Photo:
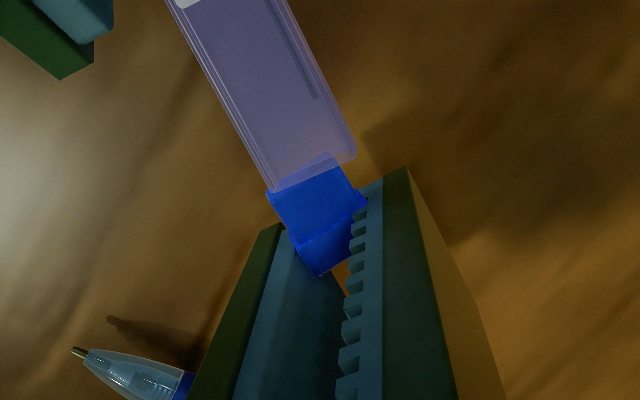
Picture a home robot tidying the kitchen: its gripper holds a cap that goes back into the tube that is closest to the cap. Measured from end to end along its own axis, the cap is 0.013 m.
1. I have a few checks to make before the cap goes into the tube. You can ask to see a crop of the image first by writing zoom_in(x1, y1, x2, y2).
zoom_in(210, 120, 400, 310)
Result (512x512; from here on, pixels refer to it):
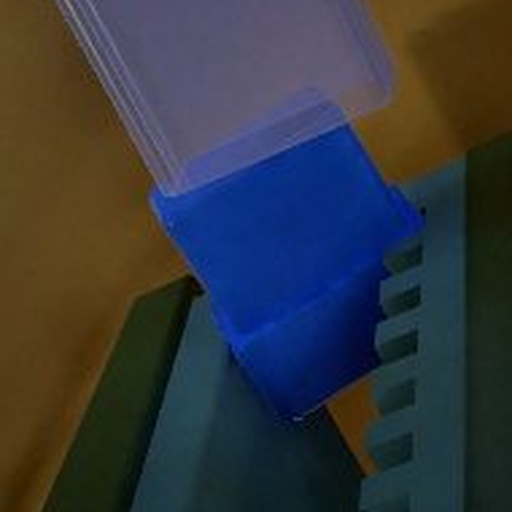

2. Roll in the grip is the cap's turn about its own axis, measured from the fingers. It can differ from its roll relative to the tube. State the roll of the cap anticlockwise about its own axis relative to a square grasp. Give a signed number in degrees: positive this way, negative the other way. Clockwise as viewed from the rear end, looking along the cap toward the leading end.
-18.0

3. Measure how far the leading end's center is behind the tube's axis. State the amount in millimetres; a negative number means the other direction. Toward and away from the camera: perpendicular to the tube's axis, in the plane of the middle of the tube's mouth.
4

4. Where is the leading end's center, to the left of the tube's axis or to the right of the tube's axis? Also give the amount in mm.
Left, 2 mm

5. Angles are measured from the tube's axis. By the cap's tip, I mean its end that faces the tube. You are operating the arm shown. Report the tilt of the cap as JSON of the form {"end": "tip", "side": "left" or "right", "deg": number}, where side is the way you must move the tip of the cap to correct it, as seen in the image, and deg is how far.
{"end": "tip", "side": "right", "deg": 4.3}

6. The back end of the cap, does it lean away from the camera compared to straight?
Yes

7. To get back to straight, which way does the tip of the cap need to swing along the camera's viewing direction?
Away from the camera

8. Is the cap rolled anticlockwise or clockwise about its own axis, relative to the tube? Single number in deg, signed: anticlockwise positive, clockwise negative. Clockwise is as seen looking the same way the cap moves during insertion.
-17.7
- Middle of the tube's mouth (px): (282, 132)
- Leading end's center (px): (239, 149)
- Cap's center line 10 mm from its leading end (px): (341, 305)
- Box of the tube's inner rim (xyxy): [176, 73, 386, 193]
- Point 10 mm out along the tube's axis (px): (384, 328)

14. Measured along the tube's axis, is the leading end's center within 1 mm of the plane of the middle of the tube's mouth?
Yes
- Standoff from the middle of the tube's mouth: 1 mm
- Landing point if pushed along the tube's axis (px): (230, 132)
